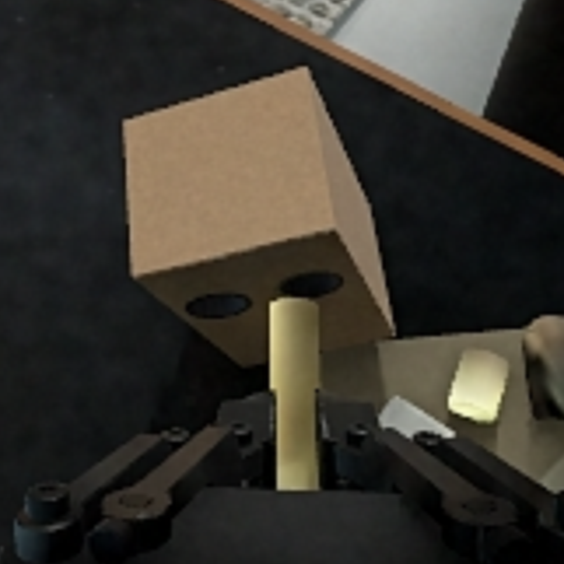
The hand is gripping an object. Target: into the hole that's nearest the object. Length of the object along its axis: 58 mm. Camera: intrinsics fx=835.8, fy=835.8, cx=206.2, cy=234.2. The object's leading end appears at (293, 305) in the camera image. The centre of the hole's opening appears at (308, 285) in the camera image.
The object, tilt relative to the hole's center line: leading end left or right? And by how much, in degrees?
right, 7°
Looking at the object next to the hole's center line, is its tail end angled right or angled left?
left
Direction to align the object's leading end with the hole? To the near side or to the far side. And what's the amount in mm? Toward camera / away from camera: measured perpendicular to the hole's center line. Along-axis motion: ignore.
Can't tell exactly from this view: somewhere between 8.0 mm to the near side and 3.0 mm to the far side. I'd look again from closer, or from another side.
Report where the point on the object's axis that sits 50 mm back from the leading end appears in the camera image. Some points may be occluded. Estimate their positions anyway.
(296, 483)
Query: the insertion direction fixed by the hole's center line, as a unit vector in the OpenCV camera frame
[-0.09, -0.89, 0.45]
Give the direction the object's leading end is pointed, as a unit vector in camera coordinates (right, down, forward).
[0.03, -0.91, 0.40]
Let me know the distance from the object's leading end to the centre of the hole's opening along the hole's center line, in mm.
4.6 mm
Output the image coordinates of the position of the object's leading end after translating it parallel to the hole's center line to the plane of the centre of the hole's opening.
(291, 291)
